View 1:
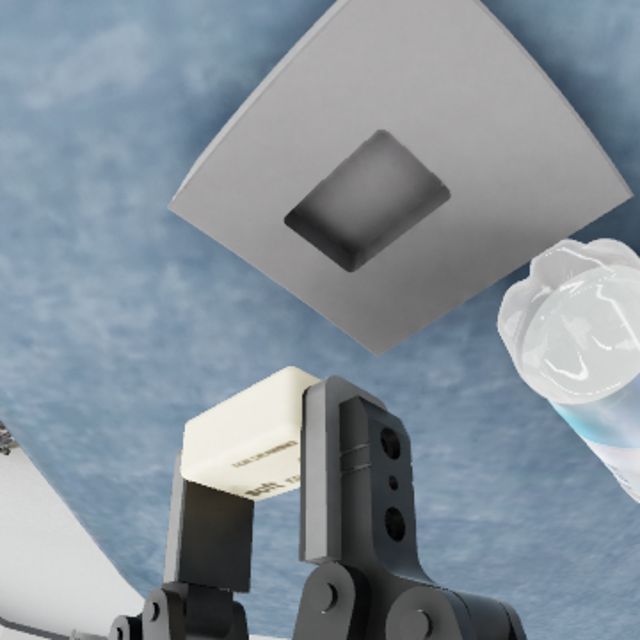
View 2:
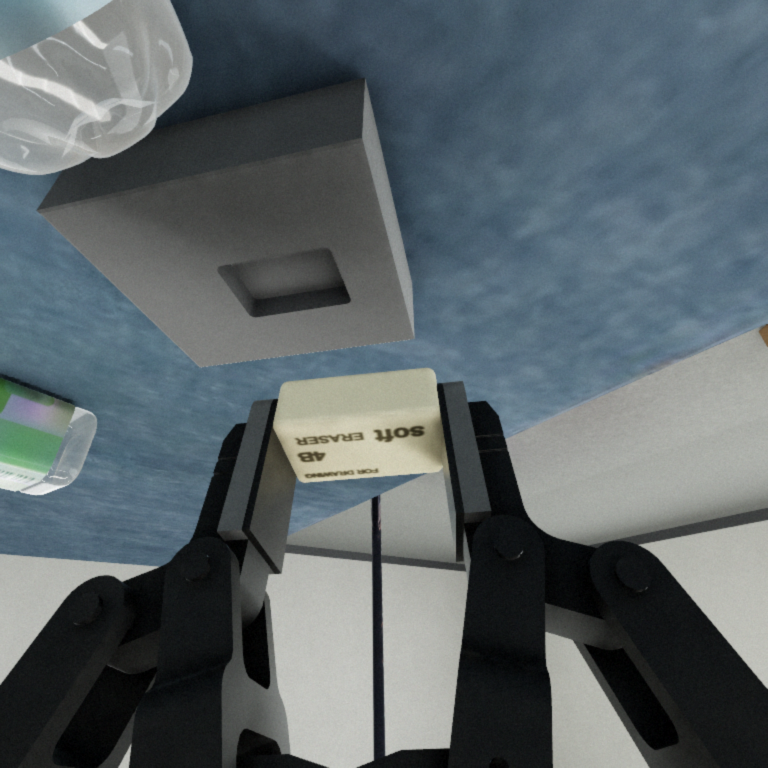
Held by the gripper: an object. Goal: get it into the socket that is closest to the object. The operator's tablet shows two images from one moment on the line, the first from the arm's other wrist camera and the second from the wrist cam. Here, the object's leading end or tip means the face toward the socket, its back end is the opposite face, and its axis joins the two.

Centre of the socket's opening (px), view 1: x=365, y=206
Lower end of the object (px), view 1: x=273, y=411
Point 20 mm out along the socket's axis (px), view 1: x=362, y=246
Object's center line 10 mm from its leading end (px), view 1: x=271, y=449
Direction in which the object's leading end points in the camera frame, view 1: [0.04, -0.91, 0.40]
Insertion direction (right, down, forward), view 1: [0.17, -0.81, 0.55]
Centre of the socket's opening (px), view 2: x=286, y=285
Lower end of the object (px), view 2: x=363, y=404
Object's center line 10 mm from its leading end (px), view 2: x=363, y=433
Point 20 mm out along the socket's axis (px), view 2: x=279, y=329
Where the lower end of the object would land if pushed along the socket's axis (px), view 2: x=368, y=265
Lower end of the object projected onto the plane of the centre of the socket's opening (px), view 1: x=302, y=273
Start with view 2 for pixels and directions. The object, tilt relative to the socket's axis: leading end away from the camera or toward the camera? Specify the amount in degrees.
13° away
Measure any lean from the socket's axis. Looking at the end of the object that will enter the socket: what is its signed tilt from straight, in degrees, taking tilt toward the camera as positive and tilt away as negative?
-13°
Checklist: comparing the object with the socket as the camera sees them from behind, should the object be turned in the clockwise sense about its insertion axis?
No
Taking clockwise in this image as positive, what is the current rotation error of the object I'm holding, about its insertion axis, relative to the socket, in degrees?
+5°
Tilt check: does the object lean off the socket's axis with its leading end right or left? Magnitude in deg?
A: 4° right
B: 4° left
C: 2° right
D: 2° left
C
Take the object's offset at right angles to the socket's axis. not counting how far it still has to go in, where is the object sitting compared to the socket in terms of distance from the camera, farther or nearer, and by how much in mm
nearer, 15.3 mm
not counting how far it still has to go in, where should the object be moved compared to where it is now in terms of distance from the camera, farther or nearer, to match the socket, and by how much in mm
farther, 15.3 mm
